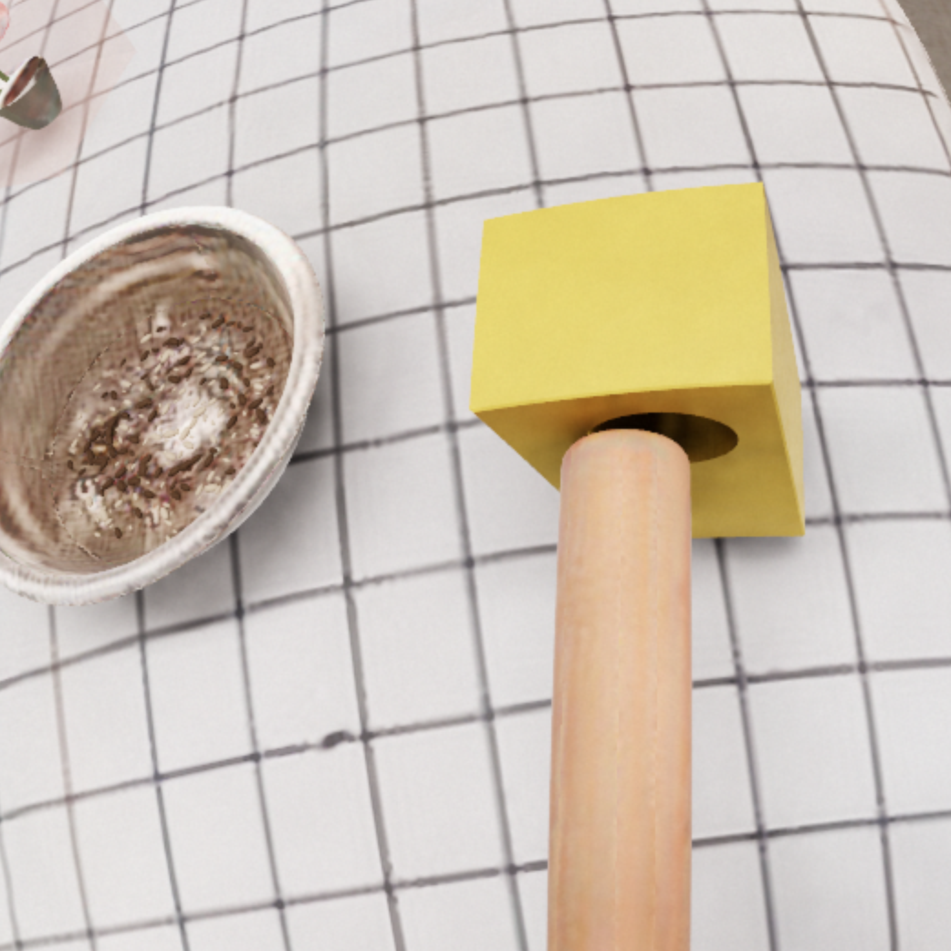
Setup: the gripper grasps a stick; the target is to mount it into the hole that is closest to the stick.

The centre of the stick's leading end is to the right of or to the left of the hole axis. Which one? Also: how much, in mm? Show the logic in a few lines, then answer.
Leading end at (625, 454), hole at (661, 440)
Gap along the axis ≈ 3.7 mm
Pushed straight in, it lands at (625, 438)
Its miss has a component of 36.6 px left
Scale that way ≈ 4.67 px/mm
Offset = 36.6 / 4.67 = 7.8 mm
=> left, 7.8 mm
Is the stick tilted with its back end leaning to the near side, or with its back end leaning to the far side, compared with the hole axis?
near side
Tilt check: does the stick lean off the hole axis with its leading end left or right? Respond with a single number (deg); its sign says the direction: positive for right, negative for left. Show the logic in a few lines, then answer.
Leading end at (625, 454)
50 mm back along its center line: (621, 668)
If it were straight, that would be at (622, 678)
The difference has a component of 0.6 px right
At about 4.97 px/mm, that's 0.6 / 4.97 = 0.1 mm
Its back end leans asin(0.1 / 50) = 0° that way
=> 0
